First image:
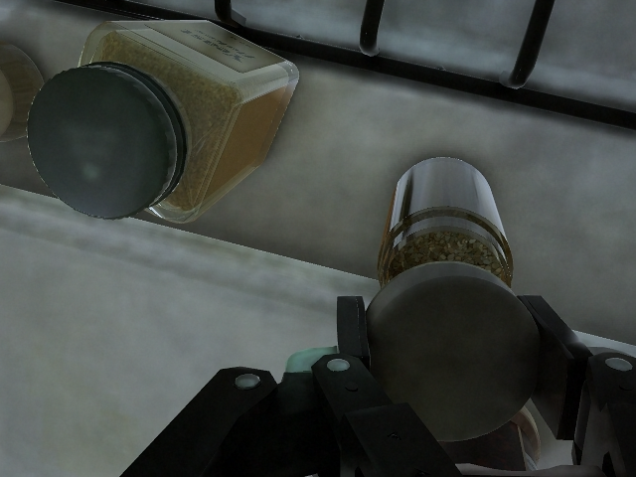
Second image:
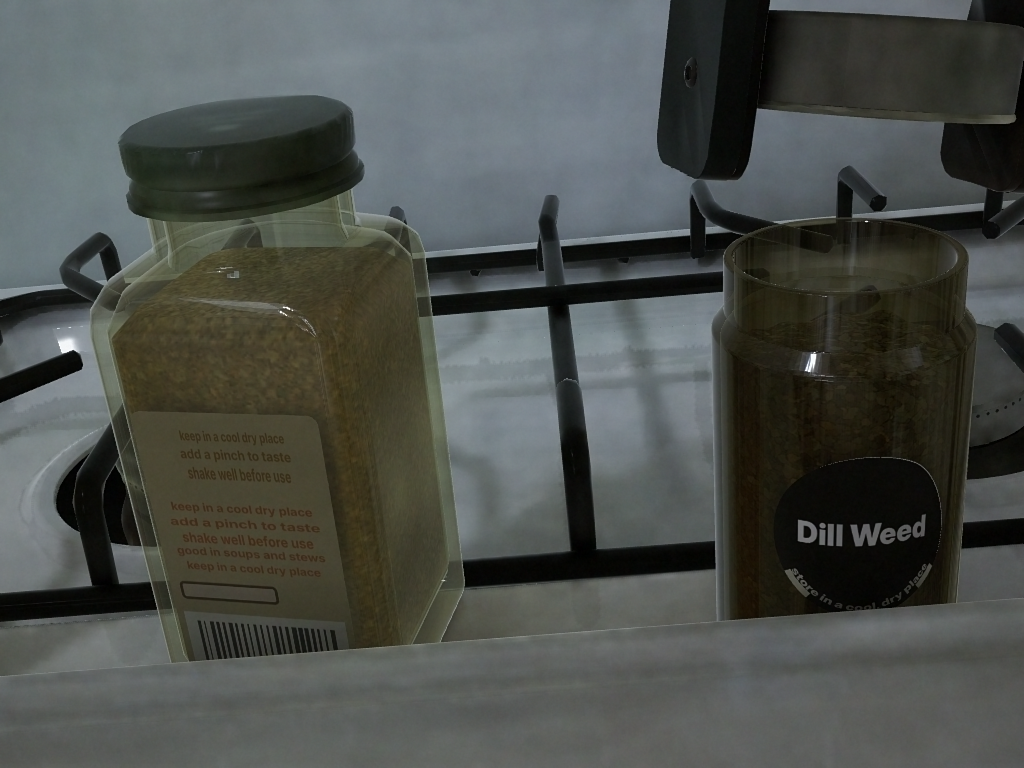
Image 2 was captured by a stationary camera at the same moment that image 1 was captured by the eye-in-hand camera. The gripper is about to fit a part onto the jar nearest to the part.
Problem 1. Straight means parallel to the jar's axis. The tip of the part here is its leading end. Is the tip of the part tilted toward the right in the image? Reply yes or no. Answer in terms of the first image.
no

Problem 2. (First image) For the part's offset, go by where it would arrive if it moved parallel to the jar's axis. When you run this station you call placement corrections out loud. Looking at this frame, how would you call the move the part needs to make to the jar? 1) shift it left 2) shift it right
2

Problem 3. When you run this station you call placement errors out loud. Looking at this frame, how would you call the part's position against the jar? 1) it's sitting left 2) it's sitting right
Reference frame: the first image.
1

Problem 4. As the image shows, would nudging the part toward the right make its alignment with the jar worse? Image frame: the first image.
No

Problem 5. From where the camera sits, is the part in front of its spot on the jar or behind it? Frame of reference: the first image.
behind

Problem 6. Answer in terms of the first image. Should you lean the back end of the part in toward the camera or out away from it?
away

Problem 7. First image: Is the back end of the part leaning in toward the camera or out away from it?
toward

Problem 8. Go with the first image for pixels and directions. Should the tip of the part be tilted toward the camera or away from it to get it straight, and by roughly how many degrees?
Toward the camera, 6°
